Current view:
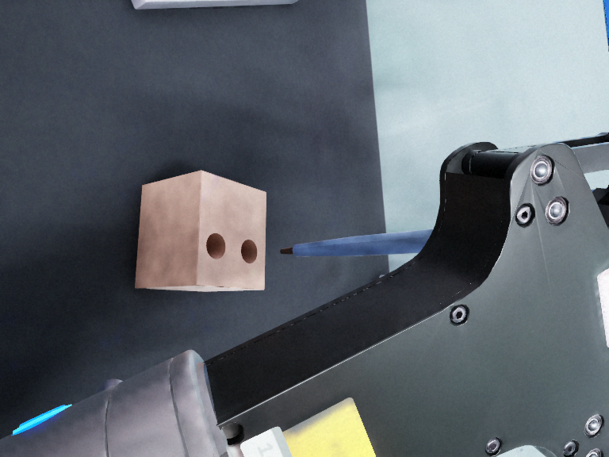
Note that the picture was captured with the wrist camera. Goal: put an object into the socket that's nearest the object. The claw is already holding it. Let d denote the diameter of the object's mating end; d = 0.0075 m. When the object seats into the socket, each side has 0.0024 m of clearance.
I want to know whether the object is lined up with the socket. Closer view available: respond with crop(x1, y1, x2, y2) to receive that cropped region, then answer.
crop(240, 200, 380, 340)
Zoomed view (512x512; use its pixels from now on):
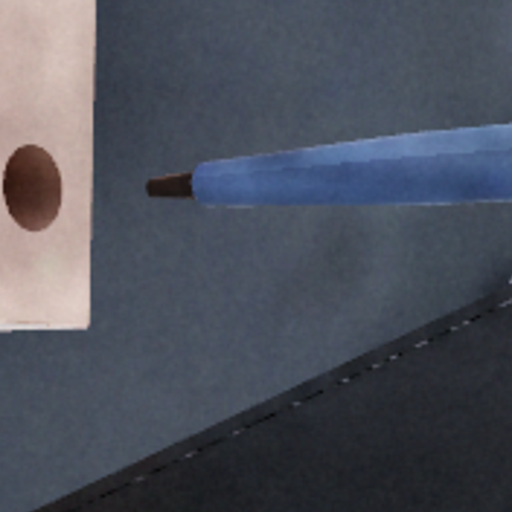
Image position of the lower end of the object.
(152, 188)
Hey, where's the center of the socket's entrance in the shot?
(33, 188)
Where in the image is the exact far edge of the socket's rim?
(62, 185)
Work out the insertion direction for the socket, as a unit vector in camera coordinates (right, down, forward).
[-0.82, 0.10, 0.57]
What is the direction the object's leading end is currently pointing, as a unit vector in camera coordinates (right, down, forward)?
[-0.81, 0.09, 0.58]
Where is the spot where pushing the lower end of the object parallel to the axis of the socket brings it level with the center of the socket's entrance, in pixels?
(45, 198)
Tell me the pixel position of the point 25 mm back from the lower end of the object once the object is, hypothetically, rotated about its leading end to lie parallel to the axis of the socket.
(310, 174)
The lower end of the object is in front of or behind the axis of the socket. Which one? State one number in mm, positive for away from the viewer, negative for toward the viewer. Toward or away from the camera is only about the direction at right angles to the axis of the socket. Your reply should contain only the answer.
2
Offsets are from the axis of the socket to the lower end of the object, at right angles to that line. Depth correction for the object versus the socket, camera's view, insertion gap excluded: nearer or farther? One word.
nearer
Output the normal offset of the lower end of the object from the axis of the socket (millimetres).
3
